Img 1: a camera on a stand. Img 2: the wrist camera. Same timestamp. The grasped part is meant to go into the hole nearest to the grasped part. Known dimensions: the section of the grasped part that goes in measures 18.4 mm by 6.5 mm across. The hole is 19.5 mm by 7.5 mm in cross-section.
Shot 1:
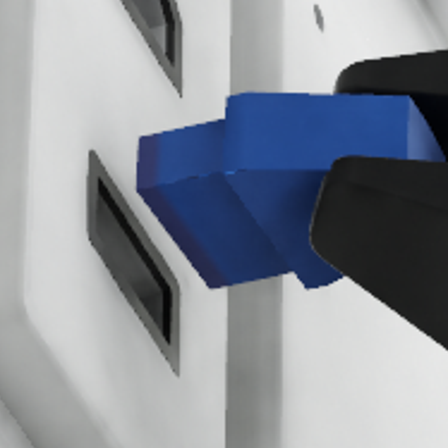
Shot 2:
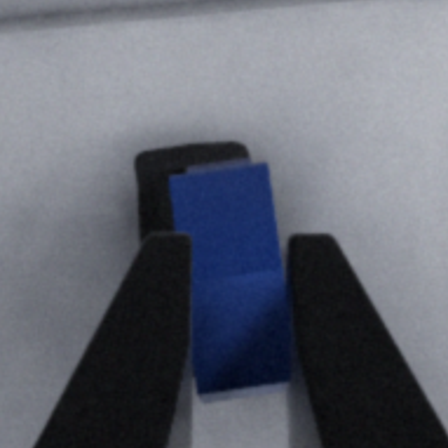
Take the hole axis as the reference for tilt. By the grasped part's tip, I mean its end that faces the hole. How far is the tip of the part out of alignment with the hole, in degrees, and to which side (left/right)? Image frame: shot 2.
3 degrees, right
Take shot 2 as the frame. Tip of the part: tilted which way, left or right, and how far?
3° to the right
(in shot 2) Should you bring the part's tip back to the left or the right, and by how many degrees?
The left, 3°
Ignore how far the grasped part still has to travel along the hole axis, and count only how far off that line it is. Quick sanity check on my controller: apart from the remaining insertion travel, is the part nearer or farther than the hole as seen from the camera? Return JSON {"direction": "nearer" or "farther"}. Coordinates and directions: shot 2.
{"direction": "nearer"}
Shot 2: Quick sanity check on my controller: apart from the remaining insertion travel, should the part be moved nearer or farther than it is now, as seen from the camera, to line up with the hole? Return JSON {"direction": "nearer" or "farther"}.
{"direction": "farther"}
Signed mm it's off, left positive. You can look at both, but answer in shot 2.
-3 mm
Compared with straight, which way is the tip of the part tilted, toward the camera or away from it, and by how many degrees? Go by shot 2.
Away from the camera, 2°
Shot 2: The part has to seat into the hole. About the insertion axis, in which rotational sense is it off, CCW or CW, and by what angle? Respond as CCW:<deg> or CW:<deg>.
CCW:4
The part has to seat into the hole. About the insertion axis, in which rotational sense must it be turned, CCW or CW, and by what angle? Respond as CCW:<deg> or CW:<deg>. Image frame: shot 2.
CW:4
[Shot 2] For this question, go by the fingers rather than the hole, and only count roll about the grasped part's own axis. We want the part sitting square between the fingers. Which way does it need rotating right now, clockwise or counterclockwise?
It needs rotating clockwise, by 9°.
